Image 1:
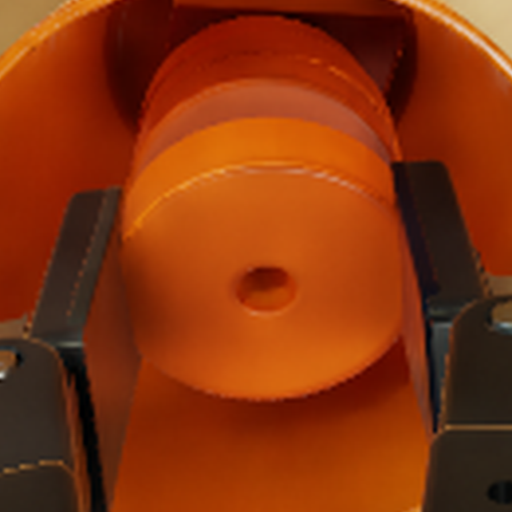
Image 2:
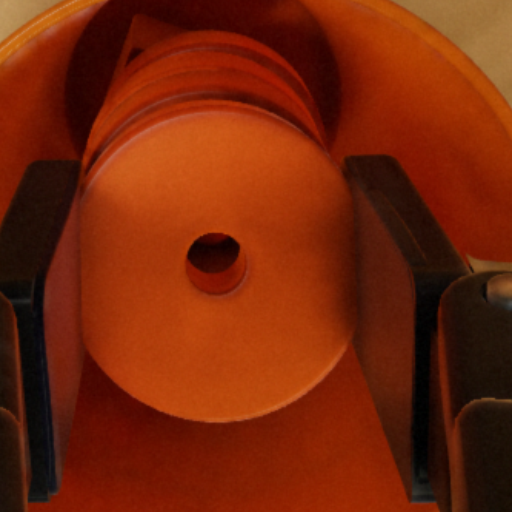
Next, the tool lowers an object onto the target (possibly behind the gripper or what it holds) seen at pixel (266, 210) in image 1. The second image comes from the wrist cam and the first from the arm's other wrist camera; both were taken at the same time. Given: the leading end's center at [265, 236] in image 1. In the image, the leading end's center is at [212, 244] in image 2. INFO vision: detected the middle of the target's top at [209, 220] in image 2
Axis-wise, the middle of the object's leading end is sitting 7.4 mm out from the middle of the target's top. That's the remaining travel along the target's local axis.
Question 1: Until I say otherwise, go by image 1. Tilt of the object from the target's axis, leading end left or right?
Left
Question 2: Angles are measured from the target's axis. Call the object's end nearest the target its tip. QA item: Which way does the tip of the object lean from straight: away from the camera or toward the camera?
The tip leans 12° toward the camera.
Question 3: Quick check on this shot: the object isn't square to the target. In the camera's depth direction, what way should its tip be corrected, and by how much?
Away from the camera, 12°
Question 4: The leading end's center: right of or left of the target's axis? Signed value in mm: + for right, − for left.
-0.1
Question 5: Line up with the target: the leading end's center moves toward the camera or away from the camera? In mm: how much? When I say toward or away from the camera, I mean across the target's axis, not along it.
0.1 mm away
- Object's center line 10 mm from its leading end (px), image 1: [267, 290]
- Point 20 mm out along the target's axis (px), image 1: [266, 286]
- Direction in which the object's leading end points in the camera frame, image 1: [-0.06, -0.52, 0.85]
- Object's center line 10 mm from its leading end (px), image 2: [214, 262]
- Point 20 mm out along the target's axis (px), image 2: [216, 290]
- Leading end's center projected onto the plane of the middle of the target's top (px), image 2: [210, 221]
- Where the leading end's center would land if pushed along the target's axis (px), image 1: [265, 210]
